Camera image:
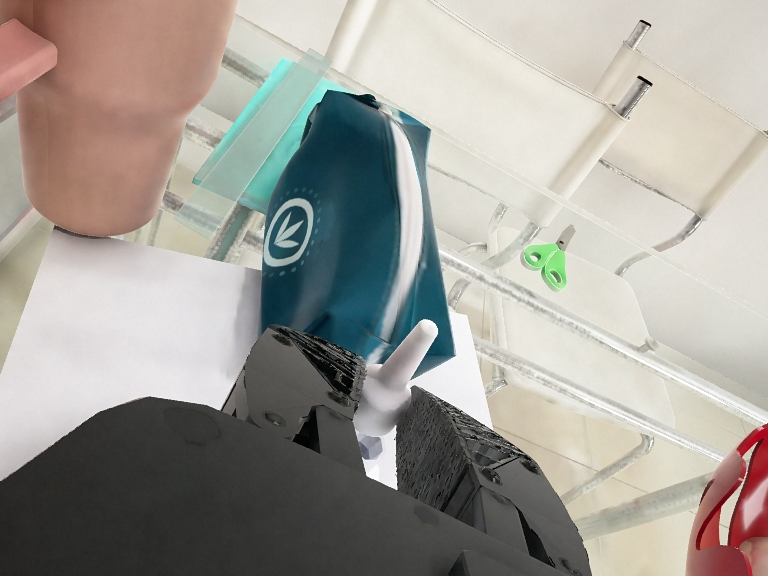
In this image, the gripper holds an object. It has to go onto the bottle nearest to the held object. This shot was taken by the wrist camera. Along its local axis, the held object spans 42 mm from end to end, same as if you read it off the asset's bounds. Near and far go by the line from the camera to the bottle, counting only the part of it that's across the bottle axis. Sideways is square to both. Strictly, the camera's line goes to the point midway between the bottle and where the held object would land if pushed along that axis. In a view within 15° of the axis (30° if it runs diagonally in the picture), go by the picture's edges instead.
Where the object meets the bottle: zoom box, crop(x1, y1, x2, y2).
crop(280, 290, 500, 510)
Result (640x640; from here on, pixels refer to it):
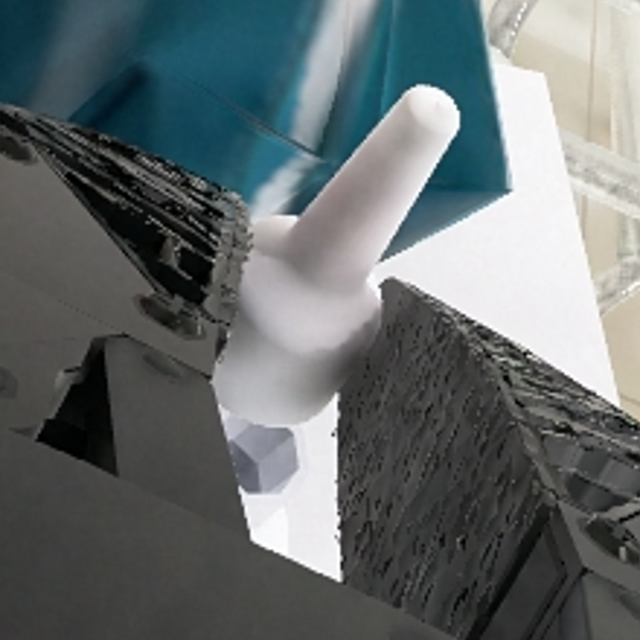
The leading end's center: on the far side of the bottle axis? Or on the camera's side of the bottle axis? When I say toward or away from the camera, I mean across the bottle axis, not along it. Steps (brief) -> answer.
Leading end at (254, 357), bottle at (258, 450)
Gap along the axis ≈ 23.6 mm
Pushed straight on, it lands at (173, 432)
Its miss has a component of 54.6 px towards the camera
Scale that way ≈ 7.01 px/mm
Offset = 54.6 / 7.01 = 7.8 mm
Answer: camera's side
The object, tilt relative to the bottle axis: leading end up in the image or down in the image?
down
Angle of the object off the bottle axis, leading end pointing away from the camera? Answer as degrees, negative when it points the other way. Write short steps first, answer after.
If it were straight, the object would be seen about 35° from end-on
It's seen about 45° from end-on
Its rear end leans 45 - 35 = 10° away from the camera, so its leading end points towards the camera
Answer: -10
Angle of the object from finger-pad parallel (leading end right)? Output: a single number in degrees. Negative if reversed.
0
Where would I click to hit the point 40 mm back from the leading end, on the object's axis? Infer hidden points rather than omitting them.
(425, 118)
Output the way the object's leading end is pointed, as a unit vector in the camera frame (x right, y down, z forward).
[-0.44, 0.71, 0.54]
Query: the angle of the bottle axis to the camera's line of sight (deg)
33°
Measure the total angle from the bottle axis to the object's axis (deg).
13°
